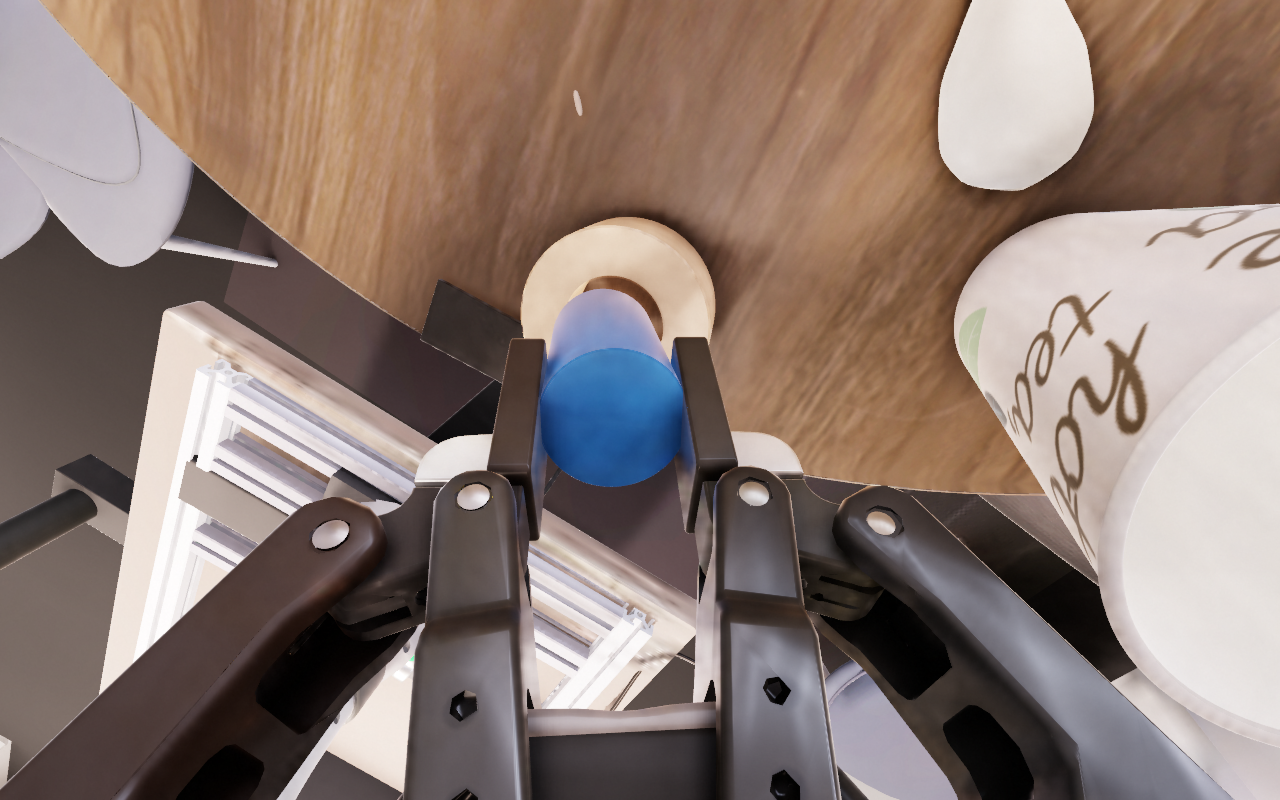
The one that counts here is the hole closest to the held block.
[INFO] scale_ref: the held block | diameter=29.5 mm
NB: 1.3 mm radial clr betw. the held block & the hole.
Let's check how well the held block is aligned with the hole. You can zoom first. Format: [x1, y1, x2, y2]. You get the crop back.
[380, 190, 730, 540]
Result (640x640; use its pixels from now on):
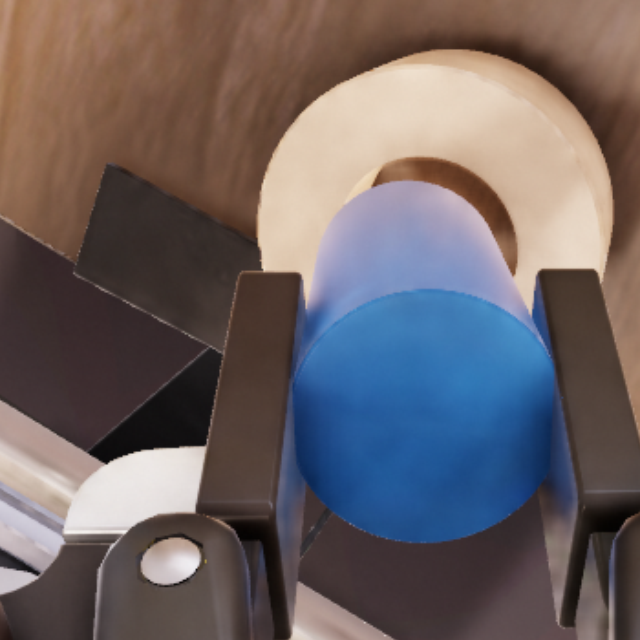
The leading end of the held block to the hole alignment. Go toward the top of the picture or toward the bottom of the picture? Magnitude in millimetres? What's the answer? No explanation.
0 mm
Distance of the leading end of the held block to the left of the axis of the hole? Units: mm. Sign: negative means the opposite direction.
0
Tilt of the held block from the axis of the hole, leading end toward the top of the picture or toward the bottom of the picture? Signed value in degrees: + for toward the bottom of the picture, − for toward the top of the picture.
1
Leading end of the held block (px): [408, 272]
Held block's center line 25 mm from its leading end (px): [414, 321]
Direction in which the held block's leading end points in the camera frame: [-0.10, -0.37, 0.92]
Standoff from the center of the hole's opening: 12 mm
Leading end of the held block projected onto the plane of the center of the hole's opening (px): [425, 251]
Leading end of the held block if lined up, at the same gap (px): [408, 271]
